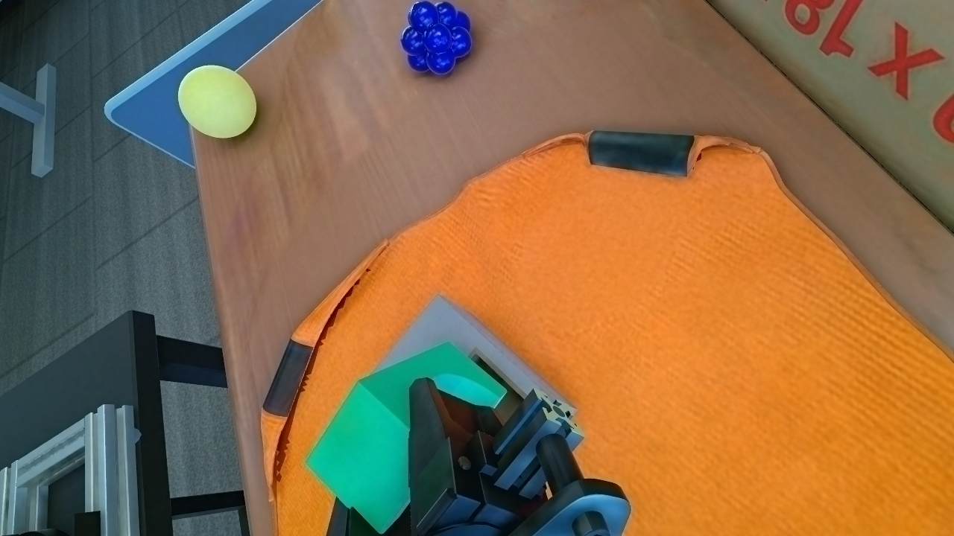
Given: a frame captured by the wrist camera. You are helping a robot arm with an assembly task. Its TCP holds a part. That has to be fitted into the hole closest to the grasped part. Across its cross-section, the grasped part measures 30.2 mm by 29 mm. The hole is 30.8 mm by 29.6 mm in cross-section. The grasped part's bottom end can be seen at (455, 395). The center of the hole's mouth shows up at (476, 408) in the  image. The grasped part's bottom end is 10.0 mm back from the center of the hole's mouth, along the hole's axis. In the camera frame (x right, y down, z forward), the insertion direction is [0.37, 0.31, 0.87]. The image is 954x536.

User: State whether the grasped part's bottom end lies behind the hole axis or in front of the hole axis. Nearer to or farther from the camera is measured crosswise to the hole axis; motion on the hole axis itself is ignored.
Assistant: Behind
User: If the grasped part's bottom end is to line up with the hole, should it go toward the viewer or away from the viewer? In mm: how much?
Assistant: 4.8 mm toward
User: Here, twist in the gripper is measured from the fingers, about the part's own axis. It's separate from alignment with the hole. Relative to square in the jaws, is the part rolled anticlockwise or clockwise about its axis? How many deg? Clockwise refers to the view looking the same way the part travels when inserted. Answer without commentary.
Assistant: 1° anticlockwise
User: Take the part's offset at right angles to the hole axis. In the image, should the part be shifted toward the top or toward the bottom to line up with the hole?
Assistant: Toward the bottom
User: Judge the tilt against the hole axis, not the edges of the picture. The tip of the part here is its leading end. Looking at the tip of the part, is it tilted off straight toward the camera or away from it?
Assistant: Away
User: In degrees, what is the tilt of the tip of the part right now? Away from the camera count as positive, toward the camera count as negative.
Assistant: +4°
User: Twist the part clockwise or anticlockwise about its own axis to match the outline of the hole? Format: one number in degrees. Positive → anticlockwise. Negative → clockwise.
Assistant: 0
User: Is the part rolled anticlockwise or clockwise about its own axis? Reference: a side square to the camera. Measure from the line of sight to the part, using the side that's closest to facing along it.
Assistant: Anticlockwise
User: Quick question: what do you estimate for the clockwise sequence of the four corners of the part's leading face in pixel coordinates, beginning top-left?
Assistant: (448, 340), (508, 390), (463, 450), (407, 399)
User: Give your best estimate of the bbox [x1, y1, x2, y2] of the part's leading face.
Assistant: [407, 340, 508, 450]
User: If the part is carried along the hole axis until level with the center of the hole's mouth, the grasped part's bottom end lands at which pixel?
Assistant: (466, 397)
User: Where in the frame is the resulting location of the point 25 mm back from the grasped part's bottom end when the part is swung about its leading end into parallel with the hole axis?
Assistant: (424, 389)
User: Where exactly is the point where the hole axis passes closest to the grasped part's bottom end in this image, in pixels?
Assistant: (465, 406)
